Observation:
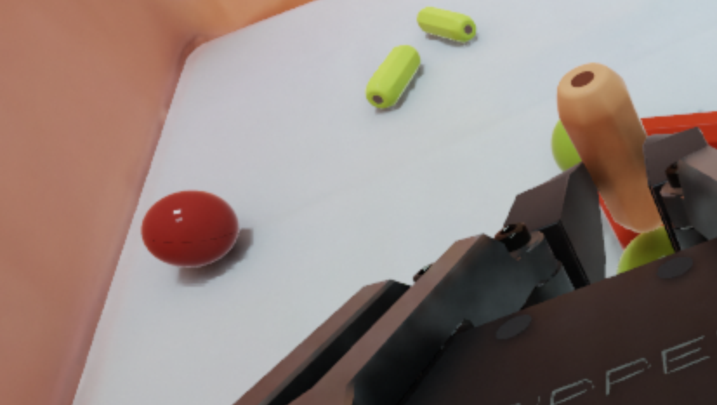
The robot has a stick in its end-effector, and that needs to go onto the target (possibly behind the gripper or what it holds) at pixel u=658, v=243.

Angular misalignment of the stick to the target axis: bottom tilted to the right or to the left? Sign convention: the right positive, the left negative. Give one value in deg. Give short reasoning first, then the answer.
Bottom at (648, 216)
50 mm back along its center line: (583, 80)
If it were straight, that would be at (601, 71)
The difference has a component of 20.2 px to the left
At about 4.23 px/mm, that's 20.2 / 4.23 = 4.8 mm
Its upper end leans asin(4.8 / 50) = 6° that way, so its bottom points to the right
So: 6

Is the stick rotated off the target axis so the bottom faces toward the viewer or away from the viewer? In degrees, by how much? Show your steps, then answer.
Bottom at (648, 216)
50 mm back along its center line: (583, 80)
If it were straight, that would be at (601, 71)
The difference has a component of 2.8 px toward the viewer
At about 2.13 px/mm, that's 2.8 / 2.13 = 1.3 mm
Its upper end leans asin(1.3 / 50) = 1° that way, so its bottom points away from the viewer
So: 1 degree away

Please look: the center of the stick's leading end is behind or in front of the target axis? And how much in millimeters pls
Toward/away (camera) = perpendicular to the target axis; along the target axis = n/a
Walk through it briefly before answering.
Bottom at (648, 216), target at (658, 243)
Gap along the axis ≈ 9.8 mm
Pushed straight on, it lands at (655, 238)
Its miss has a component of 6.2 px away from the viewer
Scale that way ≈ 2.41 px/mm
Offset = 6.2 / 2.41 = 2.6 mm
So: 2.6 mm behind
